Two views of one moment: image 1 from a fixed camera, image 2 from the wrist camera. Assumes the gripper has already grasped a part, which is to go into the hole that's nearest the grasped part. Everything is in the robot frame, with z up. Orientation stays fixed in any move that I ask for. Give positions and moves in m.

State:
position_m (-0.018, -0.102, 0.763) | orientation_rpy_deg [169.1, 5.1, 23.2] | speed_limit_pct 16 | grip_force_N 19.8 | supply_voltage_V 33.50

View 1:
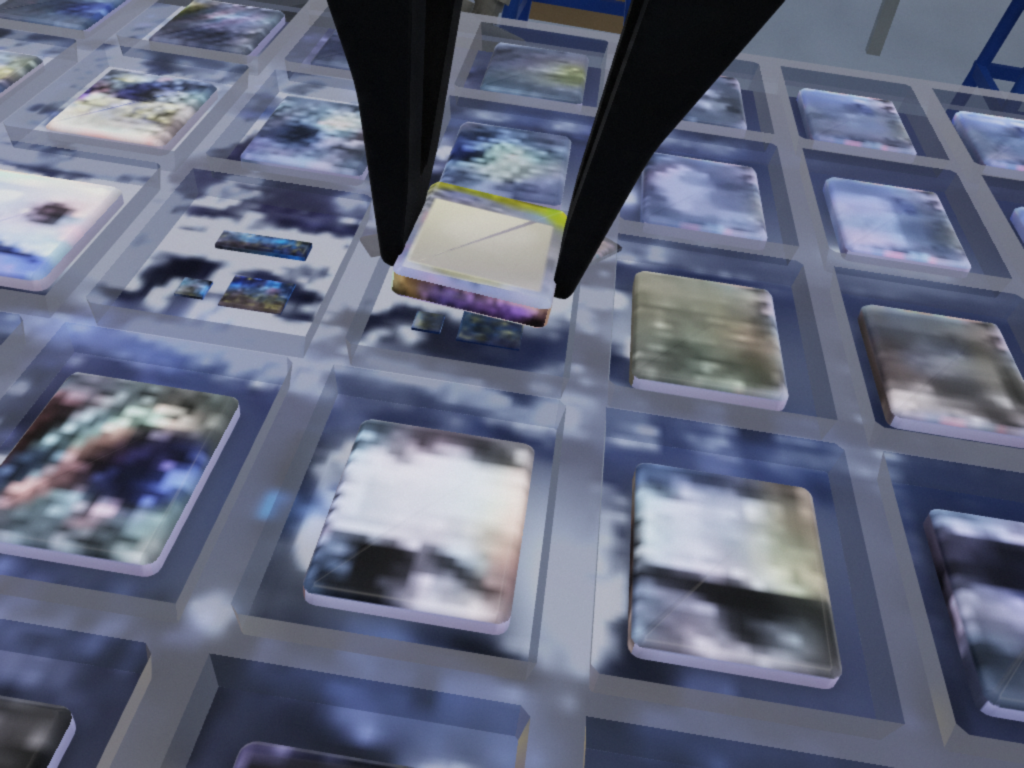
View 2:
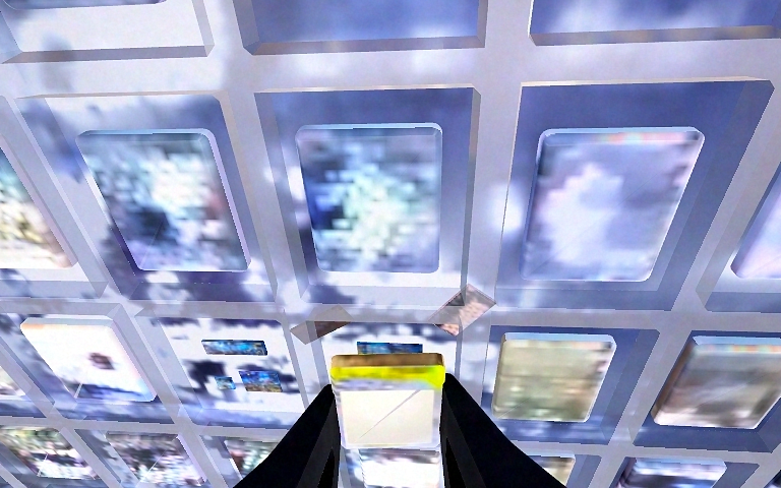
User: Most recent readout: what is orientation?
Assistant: [169.1, 5.1, 23.2]
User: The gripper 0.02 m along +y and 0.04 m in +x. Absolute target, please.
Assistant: (0.022, -0.082, 0.763)
